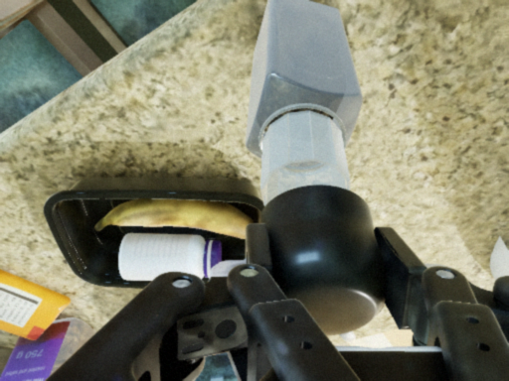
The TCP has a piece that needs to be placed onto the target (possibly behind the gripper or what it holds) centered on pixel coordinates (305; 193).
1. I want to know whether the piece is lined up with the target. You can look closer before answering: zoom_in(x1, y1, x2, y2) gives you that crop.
zoom_in(130, 81, 430, 381)
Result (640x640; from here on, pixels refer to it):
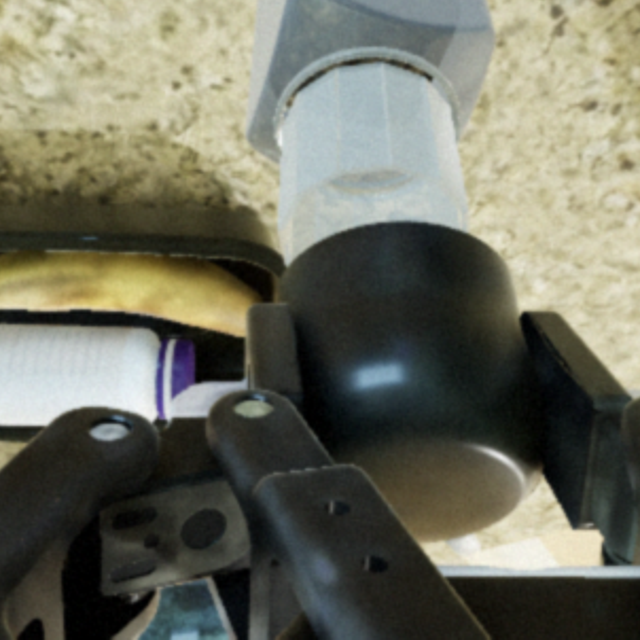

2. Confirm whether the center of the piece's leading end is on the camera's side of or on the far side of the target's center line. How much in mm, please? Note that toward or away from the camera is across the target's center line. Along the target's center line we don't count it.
0.2 mm to the camera's side

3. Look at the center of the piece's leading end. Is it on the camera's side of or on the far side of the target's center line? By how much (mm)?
0.2 mm to the camera's side

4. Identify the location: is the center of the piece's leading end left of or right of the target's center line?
right

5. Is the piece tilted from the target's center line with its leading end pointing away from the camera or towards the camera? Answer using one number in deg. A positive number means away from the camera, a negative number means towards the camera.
-4.4

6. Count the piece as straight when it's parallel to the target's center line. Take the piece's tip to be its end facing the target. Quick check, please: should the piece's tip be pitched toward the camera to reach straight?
No
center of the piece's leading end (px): [393, 301]
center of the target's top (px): [374, 239]
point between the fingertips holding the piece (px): [397, 352]
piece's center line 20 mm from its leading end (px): [400, 389]
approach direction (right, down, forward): [0.04, -0.69, 0.73]
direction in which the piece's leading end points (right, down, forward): [0.02, -0.74, 0.67]

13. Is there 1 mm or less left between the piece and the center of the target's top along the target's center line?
no
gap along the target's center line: 18.2 mm
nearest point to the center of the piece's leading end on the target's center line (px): [378, 303]
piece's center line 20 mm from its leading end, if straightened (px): [399, 384]
